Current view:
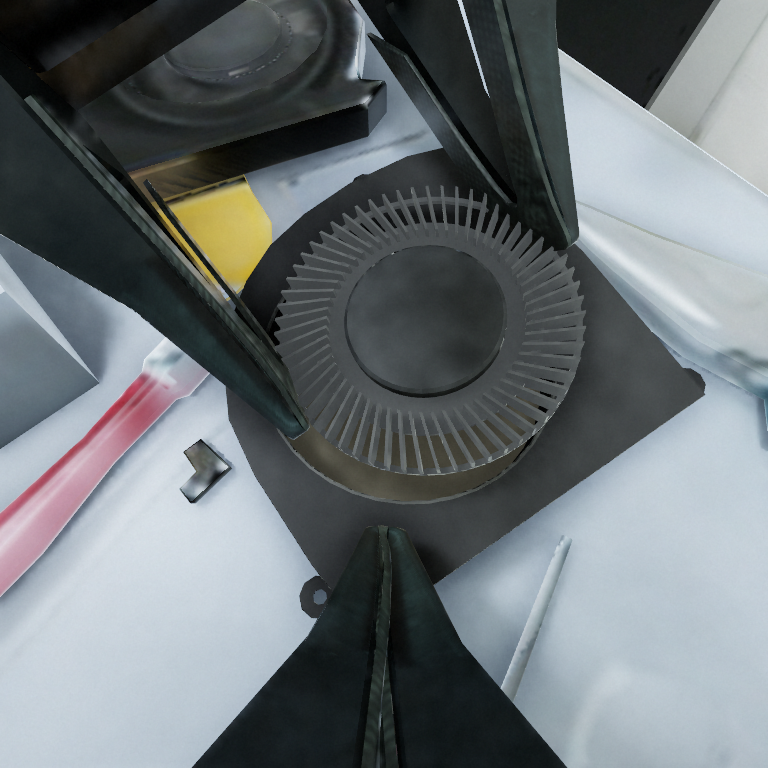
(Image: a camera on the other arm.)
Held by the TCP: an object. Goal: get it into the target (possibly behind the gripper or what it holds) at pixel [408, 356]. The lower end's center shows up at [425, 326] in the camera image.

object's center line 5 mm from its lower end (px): [423, 315]
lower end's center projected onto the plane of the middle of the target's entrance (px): [423, 344]
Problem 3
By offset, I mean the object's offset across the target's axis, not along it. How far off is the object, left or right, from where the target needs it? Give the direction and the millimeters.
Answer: 2.8 mm right
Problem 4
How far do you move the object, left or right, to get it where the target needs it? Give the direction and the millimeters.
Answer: 2.8 mm left
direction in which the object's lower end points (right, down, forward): [0.15, 0.32, 0.94]
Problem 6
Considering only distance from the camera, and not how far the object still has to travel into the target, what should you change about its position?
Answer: Move it closer to the camera
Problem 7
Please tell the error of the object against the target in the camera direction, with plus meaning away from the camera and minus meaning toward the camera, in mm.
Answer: +3.1 mm
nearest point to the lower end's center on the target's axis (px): [410, 338]
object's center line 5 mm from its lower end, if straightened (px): [427, 313]
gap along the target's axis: 8.1 mm
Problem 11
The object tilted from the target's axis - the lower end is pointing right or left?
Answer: right
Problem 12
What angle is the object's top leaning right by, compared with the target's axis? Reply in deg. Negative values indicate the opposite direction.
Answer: -7.9
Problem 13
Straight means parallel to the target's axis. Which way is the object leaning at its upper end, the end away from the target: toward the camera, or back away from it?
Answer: Toward the camera
